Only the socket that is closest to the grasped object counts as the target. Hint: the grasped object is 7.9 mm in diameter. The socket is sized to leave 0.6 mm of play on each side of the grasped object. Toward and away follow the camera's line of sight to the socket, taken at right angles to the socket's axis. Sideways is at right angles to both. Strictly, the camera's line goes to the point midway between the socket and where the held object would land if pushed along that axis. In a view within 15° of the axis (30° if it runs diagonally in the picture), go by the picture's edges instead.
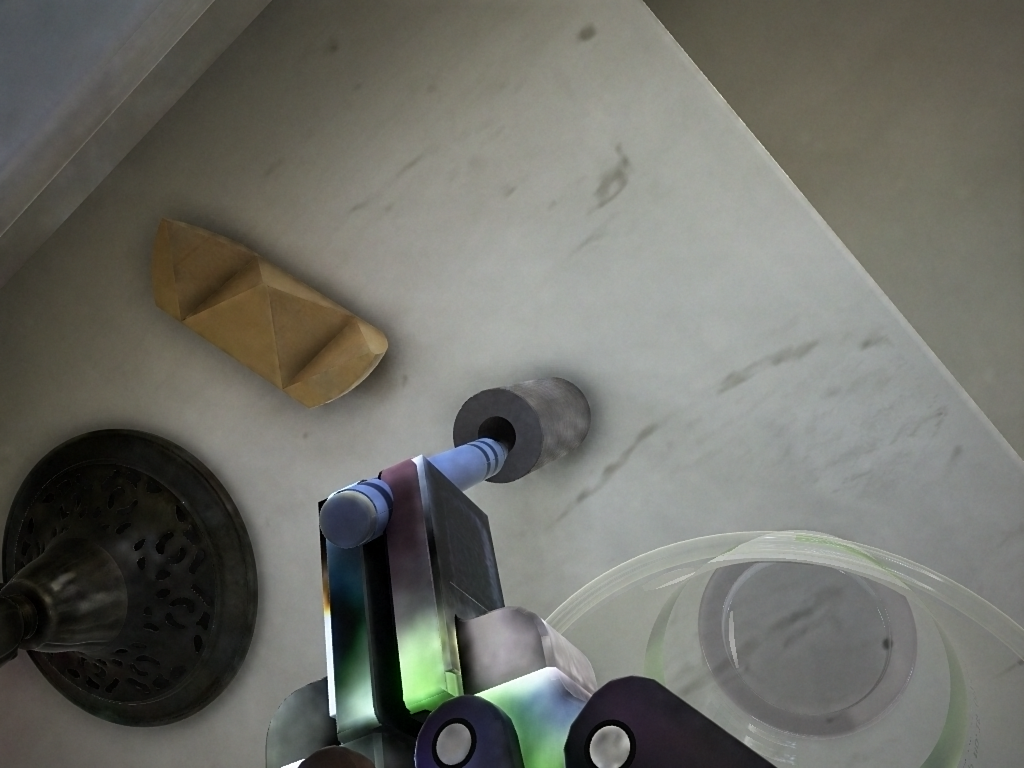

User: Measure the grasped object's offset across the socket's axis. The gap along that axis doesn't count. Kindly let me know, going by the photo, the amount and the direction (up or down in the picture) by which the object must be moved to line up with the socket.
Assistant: Up, 3.3 mm

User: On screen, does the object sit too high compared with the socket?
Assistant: No

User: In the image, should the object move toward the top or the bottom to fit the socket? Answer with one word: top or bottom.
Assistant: top

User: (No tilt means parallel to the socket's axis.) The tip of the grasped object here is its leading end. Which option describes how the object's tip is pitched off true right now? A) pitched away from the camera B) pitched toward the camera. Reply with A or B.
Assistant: A

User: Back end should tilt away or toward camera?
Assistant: away

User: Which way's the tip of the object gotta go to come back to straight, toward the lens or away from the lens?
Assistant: Toward

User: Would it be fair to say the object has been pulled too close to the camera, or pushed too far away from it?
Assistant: pulled

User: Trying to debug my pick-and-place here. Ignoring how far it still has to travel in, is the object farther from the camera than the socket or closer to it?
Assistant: Closer

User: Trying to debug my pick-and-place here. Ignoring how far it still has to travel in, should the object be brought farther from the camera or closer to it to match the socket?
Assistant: Farther
